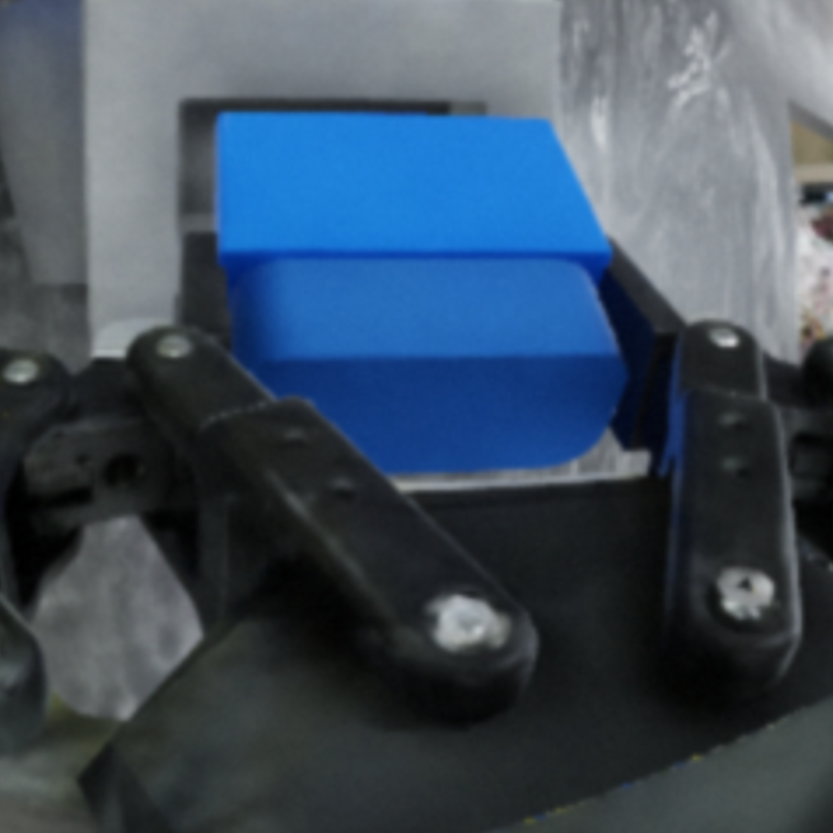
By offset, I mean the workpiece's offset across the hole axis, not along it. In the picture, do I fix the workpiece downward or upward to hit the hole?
Fix it downward in the picture.

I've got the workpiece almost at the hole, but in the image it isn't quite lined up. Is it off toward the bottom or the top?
top

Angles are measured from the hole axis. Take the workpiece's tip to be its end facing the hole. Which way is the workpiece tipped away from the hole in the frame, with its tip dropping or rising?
rising

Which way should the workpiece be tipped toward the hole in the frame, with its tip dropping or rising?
dropping

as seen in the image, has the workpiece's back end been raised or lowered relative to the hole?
it's been lowered.

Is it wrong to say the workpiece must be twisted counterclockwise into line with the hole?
Yes

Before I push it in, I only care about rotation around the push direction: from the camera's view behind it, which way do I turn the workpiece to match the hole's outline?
Clockwise

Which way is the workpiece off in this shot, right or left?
It's off to the right.

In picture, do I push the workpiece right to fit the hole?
No

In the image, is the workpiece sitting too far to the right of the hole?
Yes

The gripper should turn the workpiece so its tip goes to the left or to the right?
So the tip goes to the left.
